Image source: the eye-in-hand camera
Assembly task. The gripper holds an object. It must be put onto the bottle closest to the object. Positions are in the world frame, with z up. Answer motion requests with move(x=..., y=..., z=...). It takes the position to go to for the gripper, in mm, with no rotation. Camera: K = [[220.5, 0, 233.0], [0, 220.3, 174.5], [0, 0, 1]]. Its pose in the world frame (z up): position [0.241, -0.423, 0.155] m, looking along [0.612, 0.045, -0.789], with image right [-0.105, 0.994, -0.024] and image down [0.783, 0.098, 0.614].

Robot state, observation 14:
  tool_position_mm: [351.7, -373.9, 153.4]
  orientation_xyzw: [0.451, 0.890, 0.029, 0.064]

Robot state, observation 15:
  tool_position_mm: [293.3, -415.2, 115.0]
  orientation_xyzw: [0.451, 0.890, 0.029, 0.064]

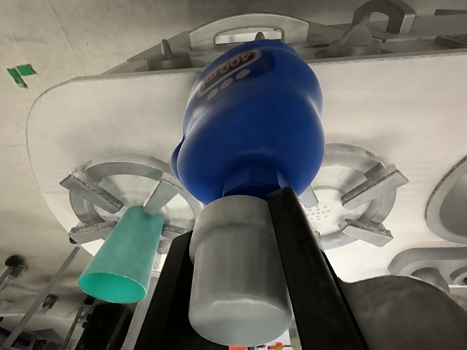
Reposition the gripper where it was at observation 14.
move(x=351.7, y=-373.9, z=153.4)
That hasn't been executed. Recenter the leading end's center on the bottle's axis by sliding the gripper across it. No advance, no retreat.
move(x=287.8, y=-411.6, z=115.0)
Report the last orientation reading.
[0.451, 0.890, 0.029, 0.064]
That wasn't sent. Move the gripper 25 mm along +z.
move(x=293.3, y=-415.2, z=140.0)
